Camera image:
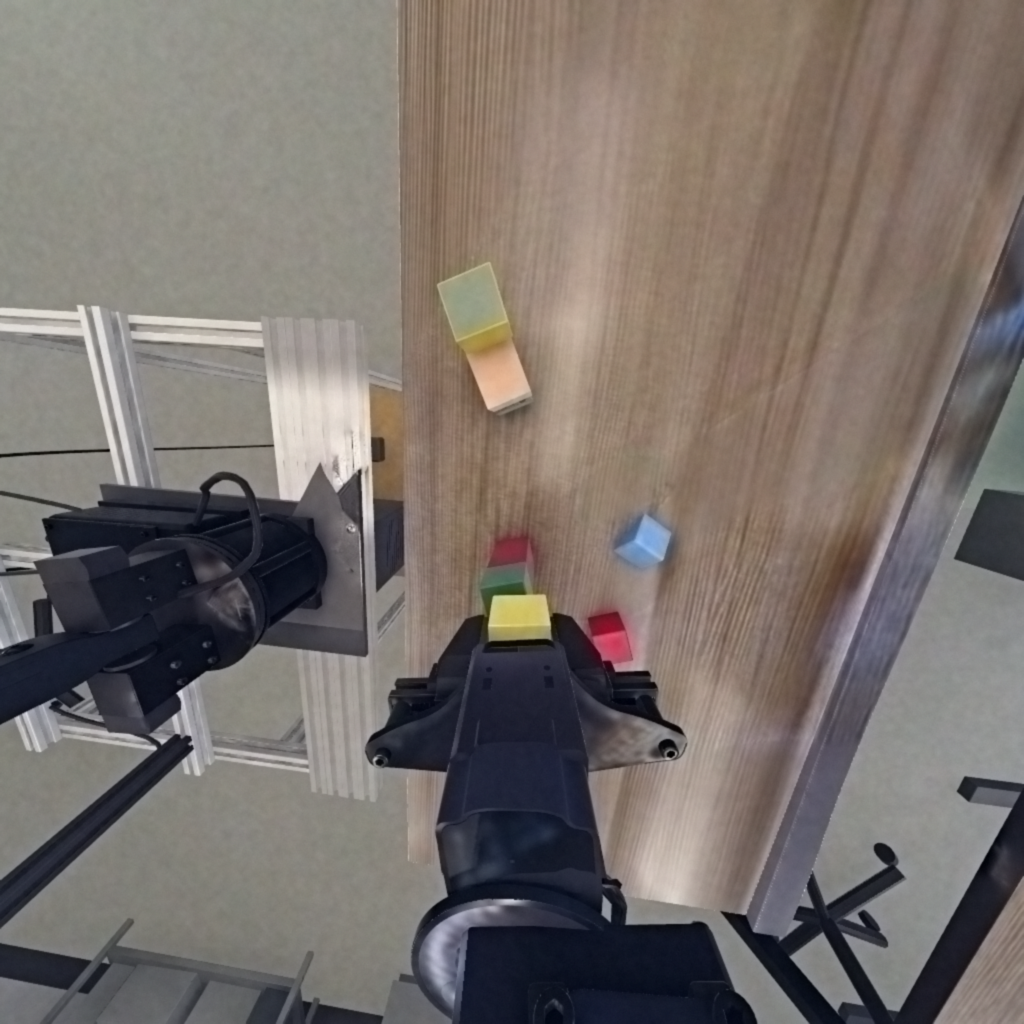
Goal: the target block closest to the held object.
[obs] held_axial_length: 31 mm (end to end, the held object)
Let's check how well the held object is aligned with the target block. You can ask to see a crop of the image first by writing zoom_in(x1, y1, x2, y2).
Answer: zoom_in(460, 500, 620, 660)
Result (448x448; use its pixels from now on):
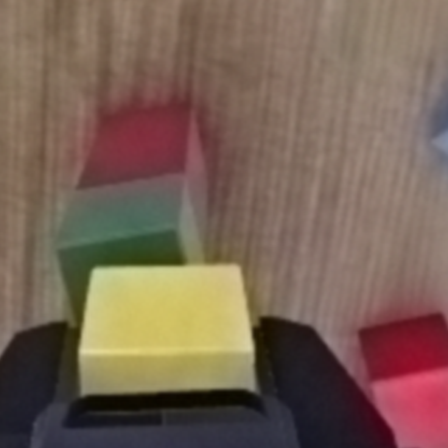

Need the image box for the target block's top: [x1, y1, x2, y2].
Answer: [50, 222, 206, 359]

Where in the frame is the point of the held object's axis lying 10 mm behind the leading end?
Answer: (168, 360)

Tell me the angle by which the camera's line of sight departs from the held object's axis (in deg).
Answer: 30 deg

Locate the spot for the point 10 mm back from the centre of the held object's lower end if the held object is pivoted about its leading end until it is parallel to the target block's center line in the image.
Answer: (164, 361)

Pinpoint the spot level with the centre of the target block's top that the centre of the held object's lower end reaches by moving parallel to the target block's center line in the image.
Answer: (174, 272)

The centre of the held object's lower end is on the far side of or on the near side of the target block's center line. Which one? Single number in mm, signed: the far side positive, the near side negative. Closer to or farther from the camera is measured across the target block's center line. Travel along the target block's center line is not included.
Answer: -6.9

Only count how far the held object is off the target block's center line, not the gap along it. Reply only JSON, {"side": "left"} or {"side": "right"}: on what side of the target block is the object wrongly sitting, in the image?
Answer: {"side": "right"}

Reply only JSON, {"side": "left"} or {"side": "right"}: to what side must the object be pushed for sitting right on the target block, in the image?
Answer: {"side": "left"}

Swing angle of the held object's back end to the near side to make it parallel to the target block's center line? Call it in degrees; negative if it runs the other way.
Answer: -2

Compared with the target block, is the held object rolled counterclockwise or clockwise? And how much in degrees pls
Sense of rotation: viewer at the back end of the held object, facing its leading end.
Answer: clockwise, 11 deg

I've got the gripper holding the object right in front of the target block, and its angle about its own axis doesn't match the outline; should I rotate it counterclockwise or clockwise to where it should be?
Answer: Rotate it 11° counterclockwise.
